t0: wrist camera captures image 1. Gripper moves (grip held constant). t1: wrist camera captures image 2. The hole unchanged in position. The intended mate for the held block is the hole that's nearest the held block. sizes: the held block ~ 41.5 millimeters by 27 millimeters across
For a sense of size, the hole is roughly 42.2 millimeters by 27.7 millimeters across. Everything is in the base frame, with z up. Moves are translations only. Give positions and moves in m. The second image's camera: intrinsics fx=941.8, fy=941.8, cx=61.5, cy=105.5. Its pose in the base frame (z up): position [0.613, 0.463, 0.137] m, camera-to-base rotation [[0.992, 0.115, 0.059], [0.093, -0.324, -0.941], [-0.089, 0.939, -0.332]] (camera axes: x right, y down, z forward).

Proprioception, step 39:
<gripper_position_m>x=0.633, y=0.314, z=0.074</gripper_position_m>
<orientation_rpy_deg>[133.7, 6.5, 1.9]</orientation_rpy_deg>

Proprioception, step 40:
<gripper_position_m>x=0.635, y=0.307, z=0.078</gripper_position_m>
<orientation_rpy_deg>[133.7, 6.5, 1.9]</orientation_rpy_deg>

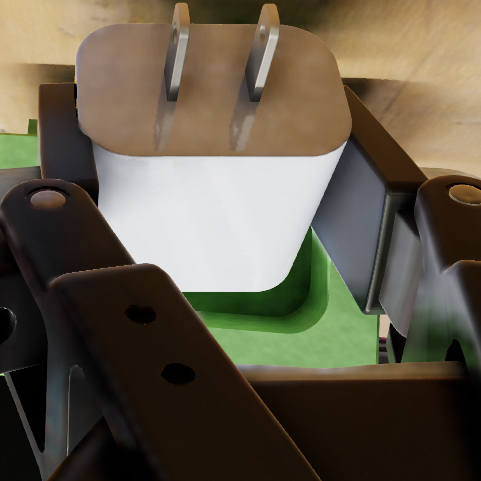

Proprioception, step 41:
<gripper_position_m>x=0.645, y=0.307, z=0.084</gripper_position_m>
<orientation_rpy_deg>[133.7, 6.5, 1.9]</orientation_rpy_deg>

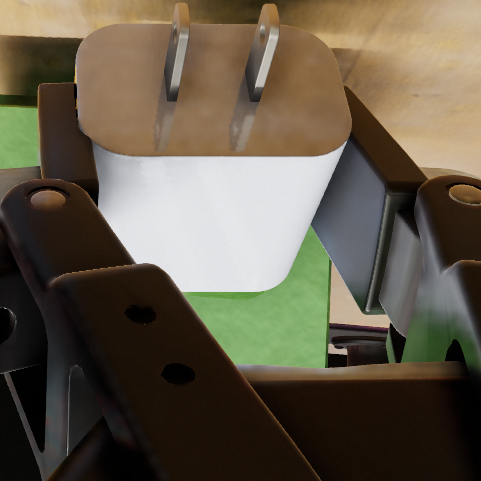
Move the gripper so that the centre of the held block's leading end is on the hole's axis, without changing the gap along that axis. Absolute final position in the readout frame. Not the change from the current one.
x=0.645, y=0.307, z=0.084

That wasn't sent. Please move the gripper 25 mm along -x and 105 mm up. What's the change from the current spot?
x=-0.025, y=0.000, z=0.105
